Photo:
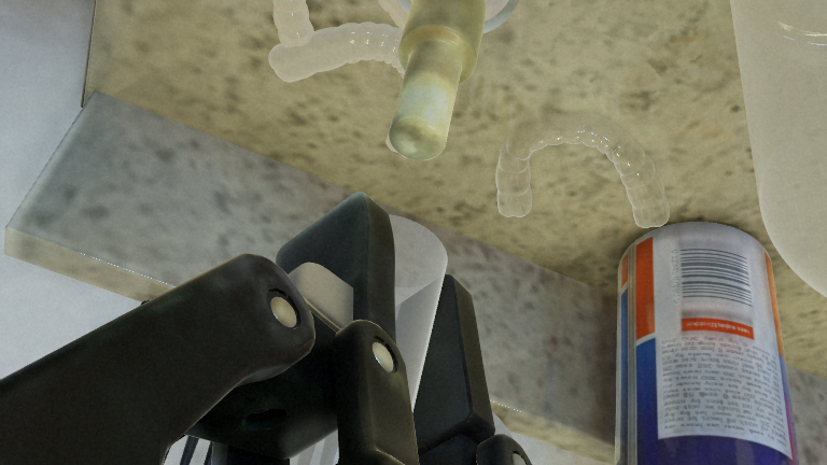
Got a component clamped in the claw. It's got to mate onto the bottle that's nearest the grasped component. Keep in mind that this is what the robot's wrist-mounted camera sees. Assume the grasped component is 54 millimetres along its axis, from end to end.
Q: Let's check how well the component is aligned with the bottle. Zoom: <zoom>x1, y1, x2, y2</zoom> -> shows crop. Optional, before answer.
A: <zoom>220, 120, 480, 380</zoom>
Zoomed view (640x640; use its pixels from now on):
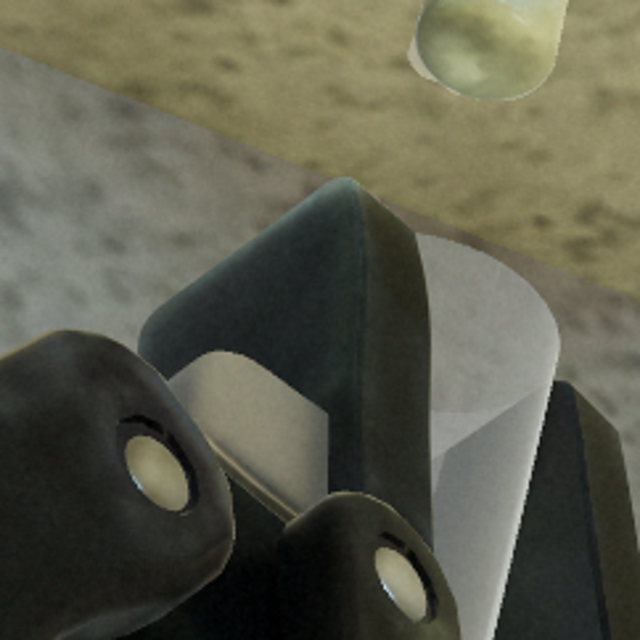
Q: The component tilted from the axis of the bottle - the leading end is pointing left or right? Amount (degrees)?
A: Right, 1 deg
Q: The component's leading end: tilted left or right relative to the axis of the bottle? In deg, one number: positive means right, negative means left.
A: +1
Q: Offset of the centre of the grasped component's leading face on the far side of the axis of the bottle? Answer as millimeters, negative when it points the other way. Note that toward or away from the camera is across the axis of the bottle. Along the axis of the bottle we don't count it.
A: +4
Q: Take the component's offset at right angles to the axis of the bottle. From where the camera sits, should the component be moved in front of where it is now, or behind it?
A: in front
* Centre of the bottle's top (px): (482, 55)
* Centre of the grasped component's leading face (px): (424, 325)
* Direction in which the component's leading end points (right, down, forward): [0.18, -0.74, 0.65]
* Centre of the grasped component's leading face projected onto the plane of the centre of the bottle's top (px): (479, 92)
